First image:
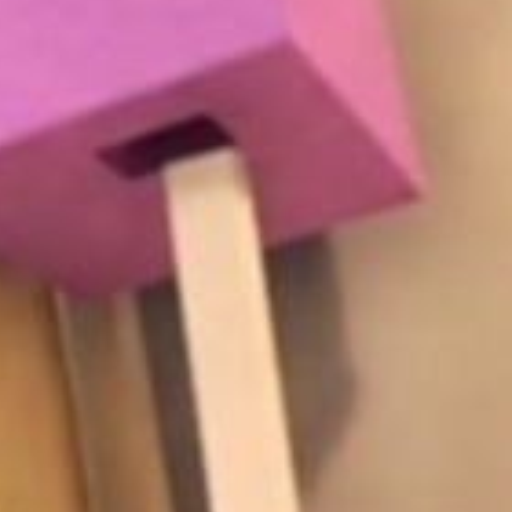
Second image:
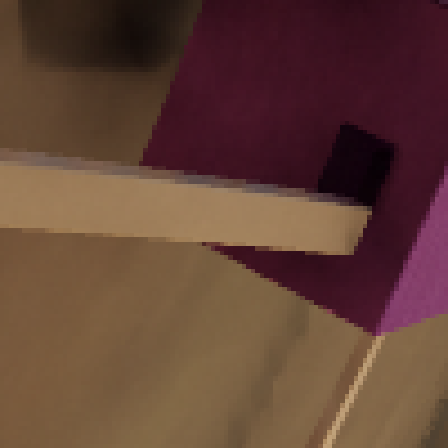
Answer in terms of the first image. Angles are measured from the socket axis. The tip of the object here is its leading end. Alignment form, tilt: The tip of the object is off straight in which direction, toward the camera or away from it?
The tip is off straight by 7° toward the camera.

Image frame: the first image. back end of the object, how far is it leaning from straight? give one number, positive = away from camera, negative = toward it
+7°

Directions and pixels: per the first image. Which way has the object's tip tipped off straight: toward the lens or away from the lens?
Toward the lens, by 7°.

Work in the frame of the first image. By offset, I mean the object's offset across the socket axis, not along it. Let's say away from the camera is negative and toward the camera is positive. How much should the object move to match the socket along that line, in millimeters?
-4.8 mm

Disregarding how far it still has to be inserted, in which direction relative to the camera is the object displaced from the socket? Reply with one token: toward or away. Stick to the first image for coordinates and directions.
toward

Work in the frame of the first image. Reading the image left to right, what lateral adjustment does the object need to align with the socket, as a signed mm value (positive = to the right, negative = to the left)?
-2.8 mm

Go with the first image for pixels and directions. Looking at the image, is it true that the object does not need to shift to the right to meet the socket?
Yes
